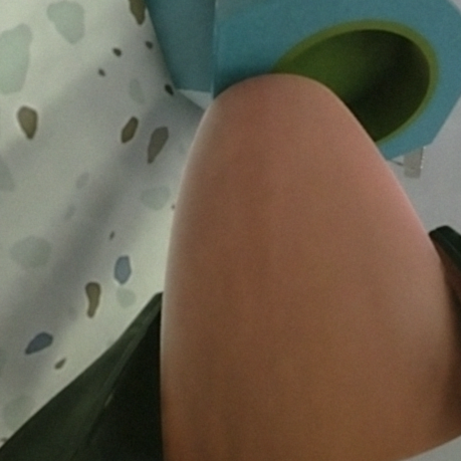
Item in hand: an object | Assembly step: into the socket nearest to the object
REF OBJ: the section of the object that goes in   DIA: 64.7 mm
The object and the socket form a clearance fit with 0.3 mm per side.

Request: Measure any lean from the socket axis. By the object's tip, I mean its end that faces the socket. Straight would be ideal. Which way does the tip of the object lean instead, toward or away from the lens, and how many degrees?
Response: Away from the lens, 2°
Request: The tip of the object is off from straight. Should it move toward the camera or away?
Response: toward
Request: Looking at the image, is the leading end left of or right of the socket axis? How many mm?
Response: 31.6 mm left
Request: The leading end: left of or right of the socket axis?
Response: left
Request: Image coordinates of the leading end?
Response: [273, 127]
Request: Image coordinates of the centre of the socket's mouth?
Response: [352, 99]
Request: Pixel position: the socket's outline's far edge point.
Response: [360, 147]
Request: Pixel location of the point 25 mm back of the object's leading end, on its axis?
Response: [282, 183]
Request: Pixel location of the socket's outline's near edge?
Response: [341, 33]
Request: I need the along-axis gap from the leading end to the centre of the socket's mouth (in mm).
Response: 6.5
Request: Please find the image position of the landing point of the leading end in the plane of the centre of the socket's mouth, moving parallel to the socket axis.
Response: [270, 114]
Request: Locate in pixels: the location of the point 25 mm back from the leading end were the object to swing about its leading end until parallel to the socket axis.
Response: [283, 184]
